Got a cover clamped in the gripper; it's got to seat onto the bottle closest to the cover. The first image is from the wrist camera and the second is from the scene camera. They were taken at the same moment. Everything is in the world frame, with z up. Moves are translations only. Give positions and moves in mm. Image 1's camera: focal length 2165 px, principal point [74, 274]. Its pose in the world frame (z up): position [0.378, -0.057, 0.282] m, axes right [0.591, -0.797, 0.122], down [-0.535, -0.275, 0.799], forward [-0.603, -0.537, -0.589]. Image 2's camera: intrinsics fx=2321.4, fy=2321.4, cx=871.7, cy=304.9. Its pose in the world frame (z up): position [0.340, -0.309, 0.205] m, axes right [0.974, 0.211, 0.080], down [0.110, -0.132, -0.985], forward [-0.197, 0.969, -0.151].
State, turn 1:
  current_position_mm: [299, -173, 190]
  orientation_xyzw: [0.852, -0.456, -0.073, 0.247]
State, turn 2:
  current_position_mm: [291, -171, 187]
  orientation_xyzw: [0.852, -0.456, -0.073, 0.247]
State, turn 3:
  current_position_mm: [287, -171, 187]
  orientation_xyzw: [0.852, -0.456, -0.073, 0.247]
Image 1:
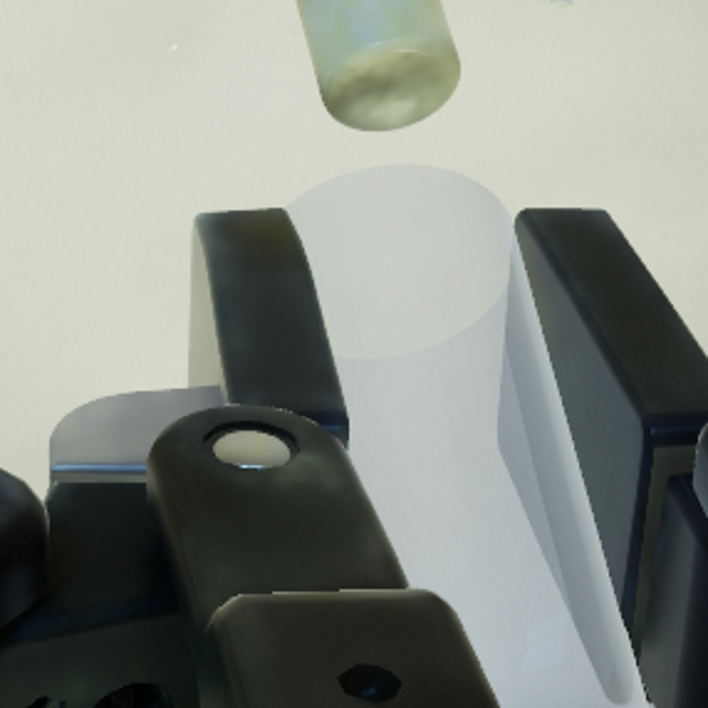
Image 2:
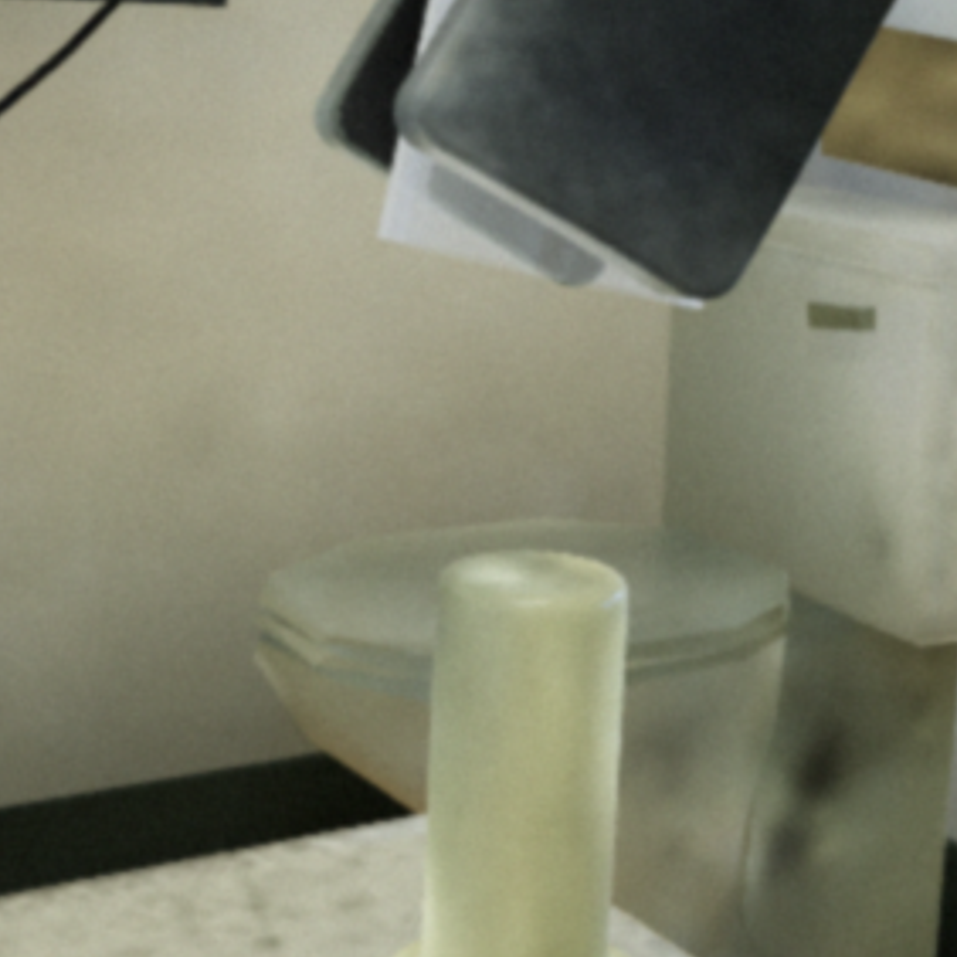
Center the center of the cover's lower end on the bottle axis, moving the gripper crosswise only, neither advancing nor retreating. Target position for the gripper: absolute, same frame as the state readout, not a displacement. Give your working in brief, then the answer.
Now at [287, -171, 187]
Move by [2, -4, 0]
x: 287 + 2 = 289
y: -171 - 4 = -175
z: 187 + 0 = 187
Answer: [289, -175, 187]

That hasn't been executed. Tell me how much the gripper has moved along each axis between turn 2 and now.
[-4, 0, 0]

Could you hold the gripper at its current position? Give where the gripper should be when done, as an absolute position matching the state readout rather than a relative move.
[287, -171, 187]
